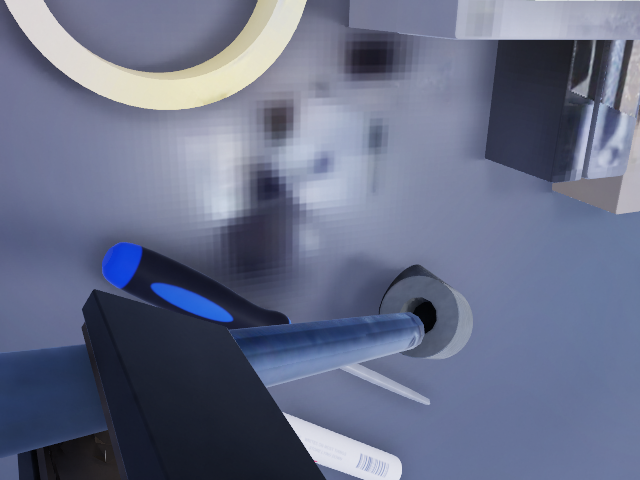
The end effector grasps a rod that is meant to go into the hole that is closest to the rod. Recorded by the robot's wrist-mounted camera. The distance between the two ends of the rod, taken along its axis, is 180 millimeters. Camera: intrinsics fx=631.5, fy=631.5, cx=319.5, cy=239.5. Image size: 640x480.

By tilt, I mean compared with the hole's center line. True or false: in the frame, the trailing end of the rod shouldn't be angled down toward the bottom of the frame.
True

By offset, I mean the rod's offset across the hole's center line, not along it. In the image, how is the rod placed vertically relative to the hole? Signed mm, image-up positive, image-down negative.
-7 mm

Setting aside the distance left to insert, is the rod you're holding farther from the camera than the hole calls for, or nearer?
Nearer

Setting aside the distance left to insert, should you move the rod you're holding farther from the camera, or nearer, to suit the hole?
Farther
